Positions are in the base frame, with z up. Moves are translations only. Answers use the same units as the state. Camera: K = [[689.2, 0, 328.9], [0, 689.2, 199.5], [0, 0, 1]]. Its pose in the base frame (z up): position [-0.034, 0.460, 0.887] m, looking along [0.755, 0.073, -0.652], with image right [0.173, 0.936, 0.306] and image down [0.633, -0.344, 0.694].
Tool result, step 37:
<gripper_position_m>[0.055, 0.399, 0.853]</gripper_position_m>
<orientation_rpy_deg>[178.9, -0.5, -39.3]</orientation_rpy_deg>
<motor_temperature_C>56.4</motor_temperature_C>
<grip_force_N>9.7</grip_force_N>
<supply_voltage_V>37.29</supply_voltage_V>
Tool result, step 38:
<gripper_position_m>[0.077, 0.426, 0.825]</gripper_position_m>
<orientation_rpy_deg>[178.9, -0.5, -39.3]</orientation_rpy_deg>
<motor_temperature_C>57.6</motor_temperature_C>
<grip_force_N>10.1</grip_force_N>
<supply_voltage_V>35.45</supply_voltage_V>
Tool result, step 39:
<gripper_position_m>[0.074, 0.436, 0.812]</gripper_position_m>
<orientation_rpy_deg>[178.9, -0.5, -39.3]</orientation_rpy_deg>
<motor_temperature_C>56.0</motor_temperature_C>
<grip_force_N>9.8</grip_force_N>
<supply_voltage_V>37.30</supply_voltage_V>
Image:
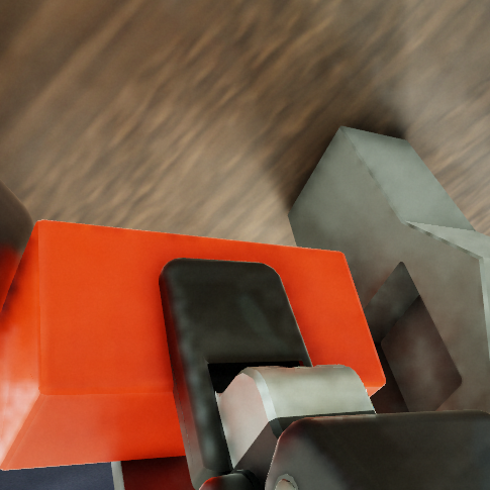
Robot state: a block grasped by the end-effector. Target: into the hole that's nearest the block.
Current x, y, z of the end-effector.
[0.074, 0.436, 0.812]
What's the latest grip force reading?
9.8 N
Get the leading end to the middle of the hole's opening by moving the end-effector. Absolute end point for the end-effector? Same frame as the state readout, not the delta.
[0.082, 0.448, 0.815]
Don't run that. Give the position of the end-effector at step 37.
[0.055, 0.399, 0.853]
